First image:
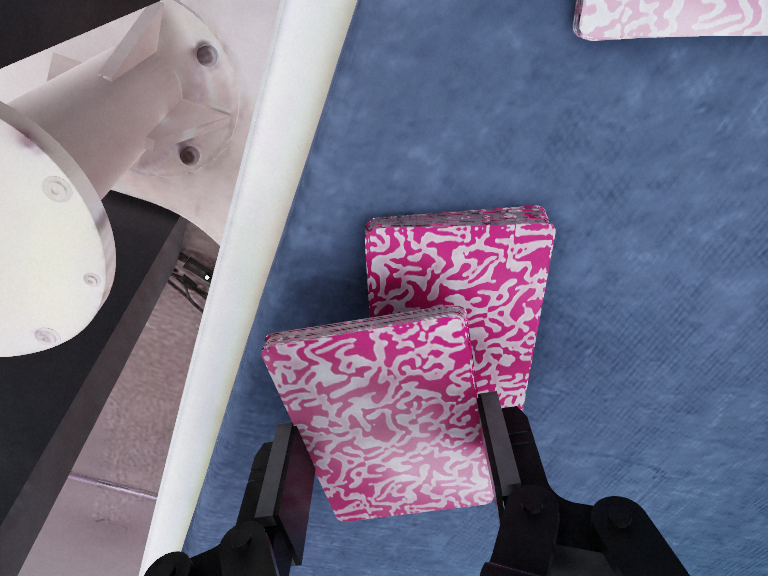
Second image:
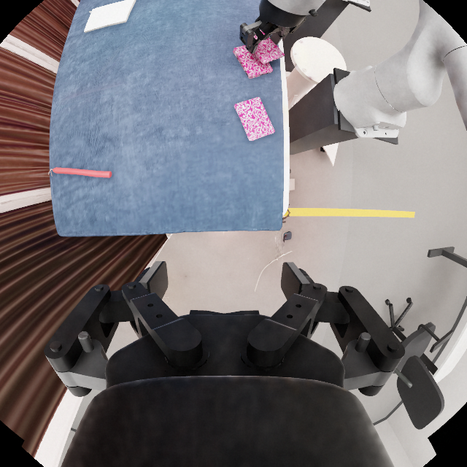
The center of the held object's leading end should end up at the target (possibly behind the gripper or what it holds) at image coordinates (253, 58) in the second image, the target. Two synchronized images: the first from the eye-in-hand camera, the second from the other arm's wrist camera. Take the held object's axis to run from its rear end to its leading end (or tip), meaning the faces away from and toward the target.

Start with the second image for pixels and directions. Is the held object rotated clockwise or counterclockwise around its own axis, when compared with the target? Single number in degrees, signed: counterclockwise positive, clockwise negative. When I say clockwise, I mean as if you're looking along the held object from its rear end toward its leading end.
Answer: 11
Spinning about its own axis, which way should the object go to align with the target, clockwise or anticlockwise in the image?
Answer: It should go clockwise.
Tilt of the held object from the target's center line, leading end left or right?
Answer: left
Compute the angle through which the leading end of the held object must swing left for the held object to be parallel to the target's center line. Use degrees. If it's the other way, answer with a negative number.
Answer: -2
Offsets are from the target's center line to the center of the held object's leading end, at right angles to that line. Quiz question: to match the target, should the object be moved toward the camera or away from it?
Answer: Toward it
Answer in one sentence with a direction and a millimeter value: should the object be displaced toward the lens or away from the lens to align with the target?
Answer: It should be displaced 26 mm toward the lens.
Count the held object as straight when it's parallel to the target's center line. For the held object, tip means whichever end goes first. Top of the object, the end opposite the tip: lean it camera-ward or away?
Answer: Camera-ward
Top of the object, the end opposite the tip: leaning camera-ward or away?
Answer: Away
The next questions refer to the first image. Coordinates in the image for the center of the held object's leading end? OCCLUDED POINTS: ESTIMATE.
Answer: [391, 422]
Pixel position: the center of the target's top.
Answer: [455, 339]
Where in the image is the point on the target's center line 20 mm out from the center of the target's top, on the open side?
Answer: [465, 379]
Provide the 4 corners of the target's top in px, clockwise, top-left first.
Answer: [367, 229], [559, 222], [522, 422], [373, 429]
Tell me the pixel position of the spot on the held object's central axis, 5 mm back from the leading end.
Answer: [391, 434]
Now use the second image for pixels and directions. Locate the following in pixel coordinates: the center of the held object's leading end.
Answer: [262, 46]
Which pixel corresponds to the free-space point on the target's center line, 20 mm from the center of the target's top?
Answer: [254, 54]
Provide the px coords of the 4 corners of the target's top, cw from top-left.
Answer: [233, 47], [257, 42], [273, 70], [249, 76]
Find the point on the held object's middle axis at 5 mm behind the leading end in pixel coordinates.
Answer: [262, 45]
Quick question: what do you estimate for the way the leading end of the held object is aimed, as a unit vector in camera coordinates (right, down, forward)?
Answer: [-0.10, -0.23, 0.97]
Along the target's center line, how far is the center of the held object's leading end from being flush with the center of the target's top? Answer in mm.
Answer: 24 mm
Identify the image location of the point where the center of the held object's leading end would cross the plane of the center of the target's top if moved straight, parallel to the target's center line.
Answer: [260, 51]
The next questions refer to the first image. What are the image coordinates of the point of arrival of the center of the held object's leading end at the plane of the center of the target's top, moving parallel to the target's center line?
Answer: [387, 372]
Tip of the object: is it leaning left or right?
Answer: Right.
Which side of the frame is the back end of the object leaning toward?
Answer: Left
